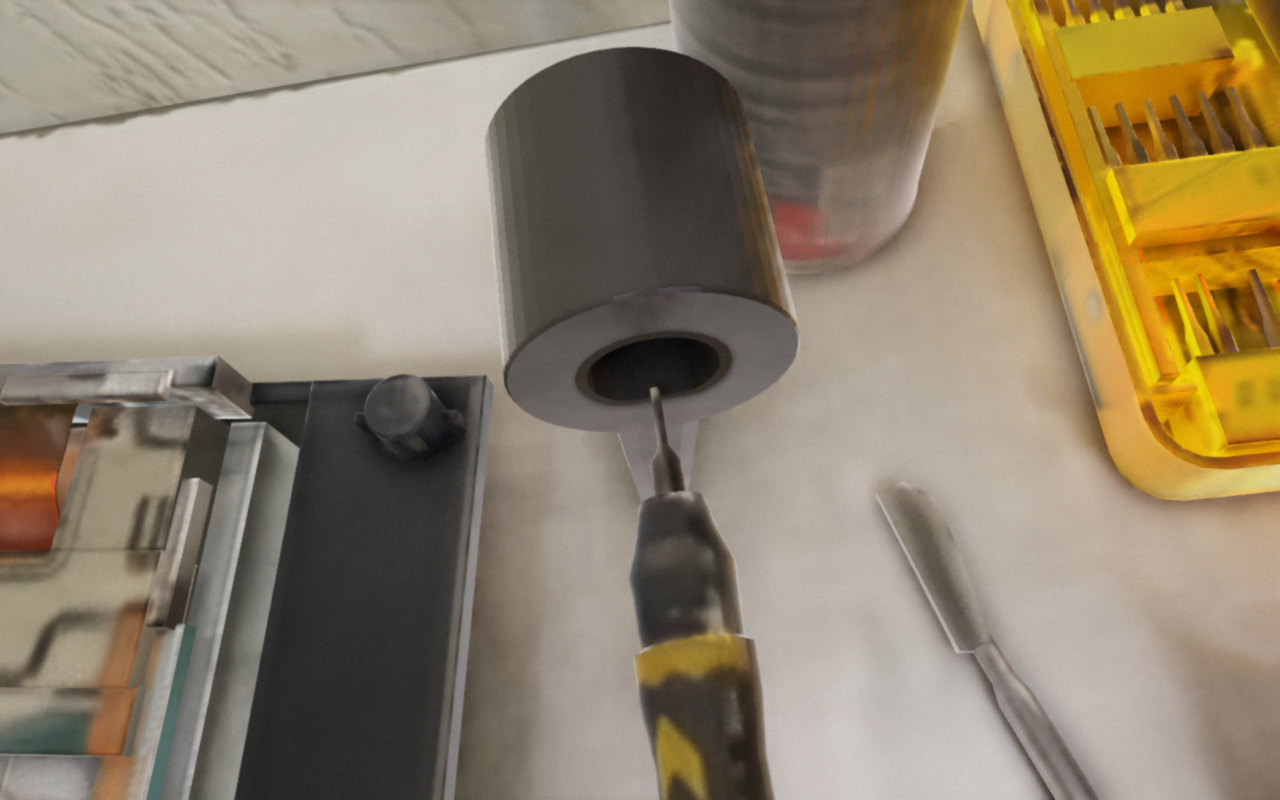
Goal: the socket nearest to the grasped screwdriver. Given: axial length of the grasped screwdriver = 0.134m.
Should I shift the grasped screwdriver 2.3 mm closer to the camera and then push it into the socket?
Yes. It's already straight, so go ahead.
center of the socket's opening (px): (653, 371)
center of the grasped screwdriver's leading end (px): (654, 388)
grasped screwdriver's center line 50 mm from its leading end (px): (712, 774)
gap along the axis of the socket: 1.5 mm
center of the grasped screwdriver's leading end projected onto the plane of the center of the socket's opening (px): (653, 379)
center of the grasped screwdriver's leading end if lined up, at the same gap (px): (655, 381)
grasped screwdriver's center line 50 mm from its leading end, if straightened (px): (718, 773)
